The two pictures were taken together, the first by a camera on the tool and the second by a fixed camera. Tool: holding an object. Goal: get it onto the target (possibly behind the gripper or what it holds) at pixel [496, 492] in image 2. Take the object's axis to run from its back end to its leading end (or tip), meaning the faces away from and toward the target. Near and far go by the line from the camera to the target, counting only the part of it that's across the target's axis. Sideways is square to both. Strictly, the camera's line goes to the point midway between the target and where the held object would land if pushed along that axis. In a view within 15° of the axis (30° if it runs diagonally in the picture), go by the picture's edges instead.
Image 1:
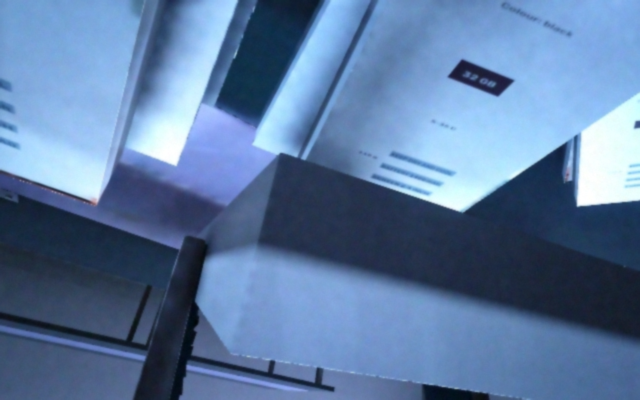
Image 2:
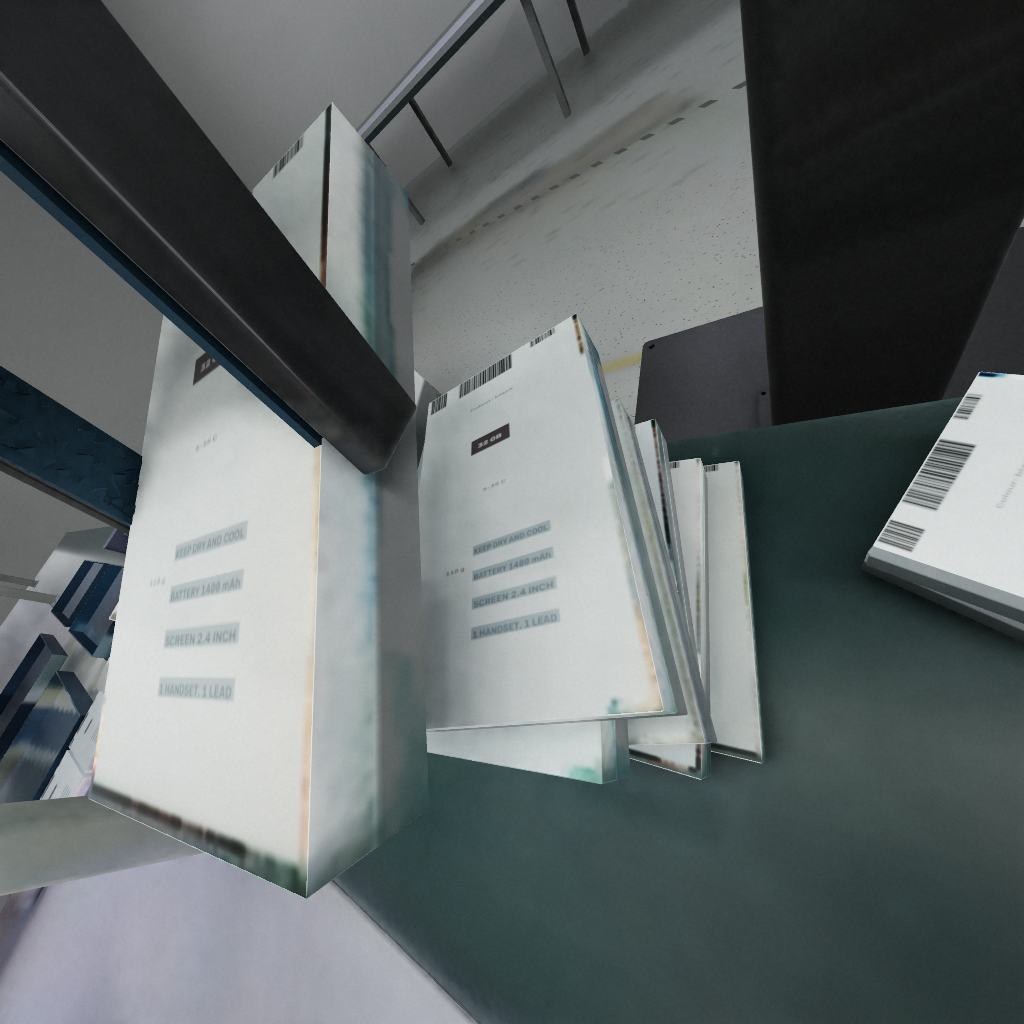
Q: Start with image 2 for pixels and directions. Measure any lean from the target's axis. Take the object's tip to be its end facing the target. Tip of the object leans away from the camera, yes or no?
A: Yes
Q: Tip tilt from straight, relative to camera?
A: 12° away from the camera.
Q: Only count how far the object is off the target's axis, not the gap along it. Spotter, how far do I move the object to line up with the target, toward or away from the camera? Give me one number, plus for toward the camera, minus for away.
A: +13 mm
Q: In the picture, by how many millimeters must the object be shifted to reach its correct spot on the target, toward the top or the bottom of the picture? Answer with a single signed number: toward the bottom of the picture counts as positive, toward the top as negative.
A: -31 mm
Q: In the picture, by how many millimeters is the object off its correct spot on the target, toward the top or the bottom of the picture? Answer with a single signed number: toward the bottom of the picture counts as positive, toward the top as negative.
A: +31 mm
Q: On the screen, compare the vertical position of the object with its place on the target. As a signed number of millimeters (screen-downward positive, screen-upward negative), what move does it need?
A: -31 mm
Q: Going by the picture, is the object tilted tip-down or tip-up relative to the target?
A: tip-up
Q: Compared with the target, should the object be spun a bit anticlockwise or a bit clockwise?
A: anticlockwise
